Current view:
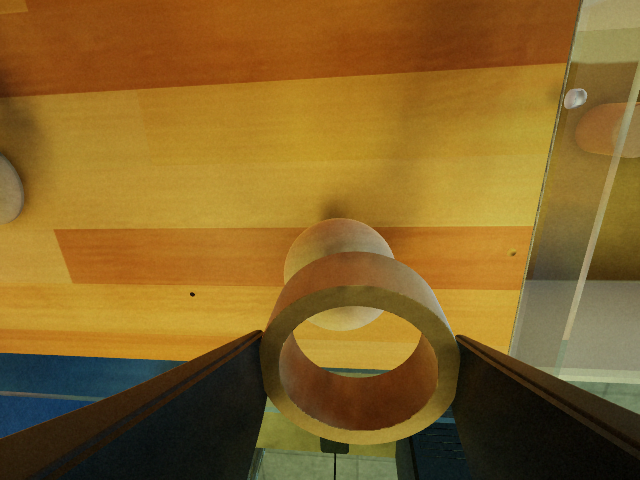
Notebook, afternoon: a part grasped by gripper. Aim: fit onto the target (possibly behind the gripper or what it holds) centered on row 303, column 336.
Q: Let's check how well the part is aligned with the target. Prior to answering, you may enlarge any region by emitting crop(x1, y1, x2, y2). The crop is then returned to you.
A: crop(230, 230, 470, 470)
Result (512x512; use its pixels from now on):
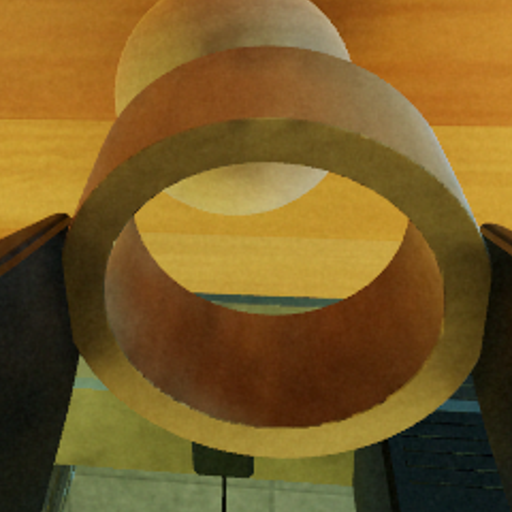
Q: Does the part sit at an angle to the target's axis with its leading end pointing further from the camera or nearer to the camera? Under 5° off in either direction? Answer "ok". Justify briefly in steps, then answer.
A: Leading end at x=268, y=207
10 mm back along its center line: x=269, y=267
If it were straight, that would be at x=267, y=267
The difference has a component of 0.5 px further from the camera
At about 7.85 px/mm, that's 0.5 / 7.85 = 0.1 mm
Its rear end leans asin(0.1 / 10) = 1° that way, so its leading end points nearer to the camera
Final answer: ok
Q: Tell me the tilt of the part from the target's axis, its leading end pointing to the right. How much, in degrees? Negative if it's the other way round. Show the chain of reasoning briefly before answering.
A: Leading end at x=268, y=207
10 mm back along its center line: x=269, y=267
If it were straight, that would be at x=267, y=267
The difference has a component of 1.4 px to the right
At about 9.84 px/mm, that's 1.4 / 9.84 = 0.1 mm
Its rear end leans asin(0.1 / 10) = 1° that way, so its leading end points to the left
Final answer: -1
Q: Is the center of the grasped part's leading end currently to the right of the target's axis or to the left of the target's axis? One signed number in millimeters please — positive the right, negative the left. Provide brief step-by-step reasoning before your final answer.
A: Leading end at x=268, y=207, target at x=226, y=155
Gap along the axis ≈ 18.5 mm
Pushed straight on, it lands at x=268, y=127
Its miss has a component of 40.1 px to the right
Scale that way ≈ 7.01 px/mm
Offset = 40.1 / 7.01 = 5.7 mm
Final answer: 5.7
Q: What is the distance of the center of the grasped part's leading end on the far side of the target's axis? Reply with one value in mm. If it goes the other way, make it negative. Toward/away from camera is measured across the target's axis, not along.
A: -5.1
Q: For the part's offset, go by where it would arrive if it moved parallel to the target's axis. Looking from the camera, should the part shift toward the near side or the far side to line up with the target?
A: Far side
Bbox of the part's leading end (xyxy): [94, 45, 450, 341]
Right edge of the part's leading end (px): x=449, y=221
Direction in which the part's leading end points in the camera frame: [0.09, -0.36, 0.93]
